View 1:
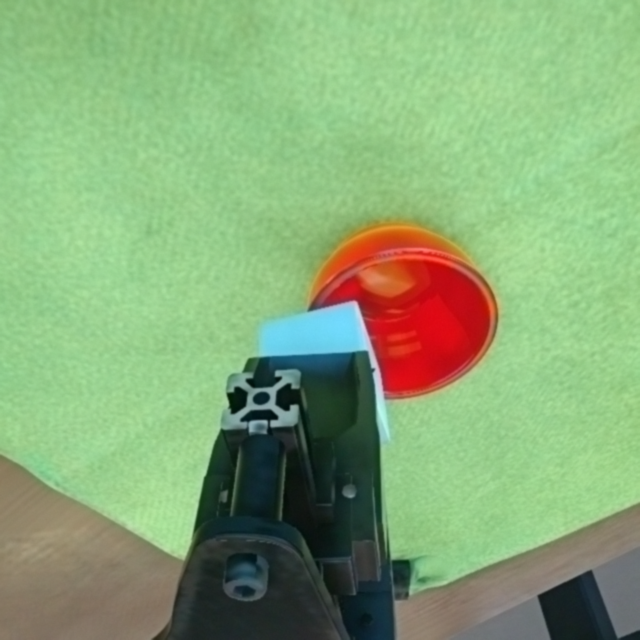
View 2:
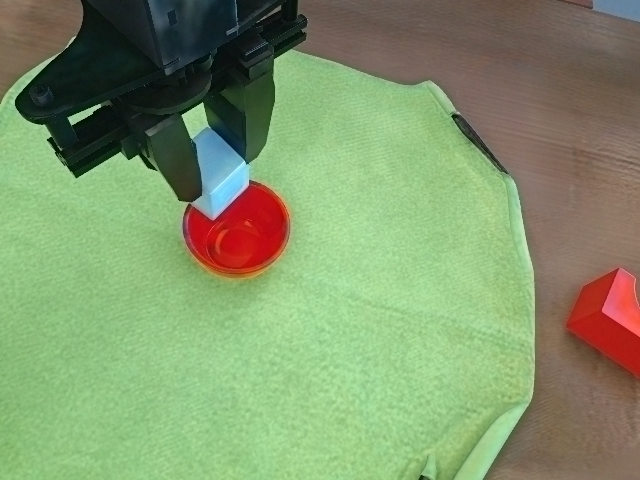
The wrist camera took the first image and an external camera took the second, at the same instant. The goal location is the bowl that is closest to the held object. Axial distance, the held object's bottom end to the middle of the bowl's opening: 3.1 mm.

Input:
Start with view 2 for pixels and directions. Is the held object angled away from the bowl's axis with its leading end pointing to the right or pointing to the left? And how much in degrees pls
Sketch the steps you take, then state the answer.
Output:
Leading end at (211, 188)
20 mm back along its center line: (208, 163)
If it were straight, that would be at (210, 163)
The difference has a component of 1.0 px to the left
At about 2.5 px/mm, that's 1.0 / 2.5 = 0.4 mm
Its rear end leans asin(0.4 / 20) = 1° that way, so its leading end points to the right
So: right, 1°
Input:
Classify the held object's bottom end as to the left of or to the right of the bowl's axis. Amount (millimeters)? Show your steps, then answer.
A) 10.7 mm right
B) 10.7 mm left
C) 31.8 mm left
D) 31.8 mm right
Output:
Leading end at (211, 188), bowl at (237, 223)
Gap along the axis ≈ 3.1 mm
Pushed straight in, it lands at (212, 192)
Its miss has a component of 24.4 px to the left
Scale that way ≈ 2.28 px/mm
Offset = 24.4 / 2.28 = 10.7 mm
So: B
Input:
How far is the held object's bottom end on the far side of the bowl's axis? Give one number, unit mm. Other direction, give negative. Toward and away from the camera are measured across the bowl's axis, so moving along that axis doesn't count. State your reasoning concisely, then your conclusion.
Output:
View 2: leading end at (211, 188), bowl at (237, 223)
View 1: leading end at (321, 346), bowl at (401, 332)
Let g be the gap along the axis, d the offset away from view 2's camera, and s the offset to the right in view 2
s ≈ -10.7 mm
In view 2 it looks 15.4 mm out along the axis: 0.44 g + 0.89 d + 0.05 s = 15.4
In view 1 it looks -0.6 mm out along the axis: 0.67 g - 0.52 d - 0.53 s = -0.6
Solving: g = 3.3 mm, d = 16.3 mm
So: 16.3
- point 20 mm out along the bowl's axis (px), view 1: (414, 391)
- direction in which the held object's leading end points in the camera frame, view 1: [-0.05, -0.66, 0.75]
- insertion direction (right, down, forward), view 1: [-0.06, -0.65, 0.76]
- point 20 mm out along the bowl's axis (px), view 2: (237, 201)
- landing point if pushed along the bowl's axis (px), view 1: (320, 338)
